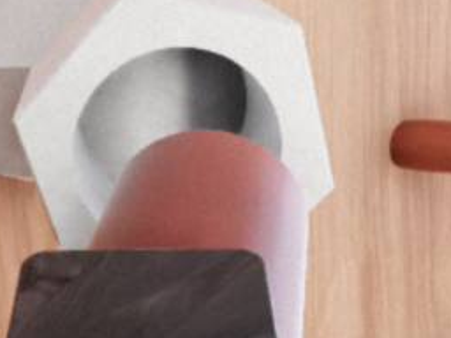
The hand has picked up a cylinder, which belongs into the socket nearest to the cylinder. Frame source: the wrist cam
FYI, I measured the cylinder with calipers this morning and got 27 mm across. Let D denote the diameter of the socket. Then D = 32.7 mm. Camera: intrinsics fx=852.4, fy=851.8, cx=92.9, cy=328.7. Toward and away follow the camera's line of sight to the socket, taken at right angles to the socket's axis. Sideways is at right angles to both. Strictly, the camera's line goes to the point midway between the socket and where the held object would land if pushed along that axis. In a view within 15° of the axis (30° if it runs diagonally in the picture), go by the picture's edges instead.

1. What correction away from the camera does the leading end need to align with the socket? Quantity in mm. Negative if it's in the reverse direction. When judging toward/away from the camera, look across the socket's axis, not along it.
-4.0
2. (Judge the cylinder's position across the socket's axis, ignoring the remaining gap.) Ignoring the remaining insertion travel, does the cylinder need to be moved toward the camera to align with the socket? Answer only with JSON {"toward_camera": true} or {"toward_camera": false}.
{"toward_camera": true}
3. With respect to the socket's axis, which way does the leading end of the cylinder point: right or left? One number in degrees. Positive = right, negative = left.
15.8
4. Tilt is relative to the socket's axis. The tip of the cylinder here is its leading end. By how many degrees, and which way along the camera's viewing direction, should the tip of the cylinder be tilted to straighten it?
6.0° away from the camera
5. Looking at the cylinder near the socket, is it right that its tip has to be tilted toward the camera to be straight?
No
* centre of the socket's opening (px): x=176, y=155
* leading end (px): x=206, y=220
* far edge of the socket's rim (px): x=206, y=247
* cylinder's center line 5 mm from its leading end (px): x=201, y=240
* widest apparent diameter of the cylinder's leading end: 199 px
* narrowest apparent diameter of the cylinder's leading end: 171 px
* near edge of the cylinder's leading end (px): x=174, y=132
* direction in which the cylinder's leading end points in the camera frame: [0.22, -0.60, 0.77]
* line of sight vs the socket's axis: 16.6°
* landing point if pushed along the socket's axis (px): x=191, y=176
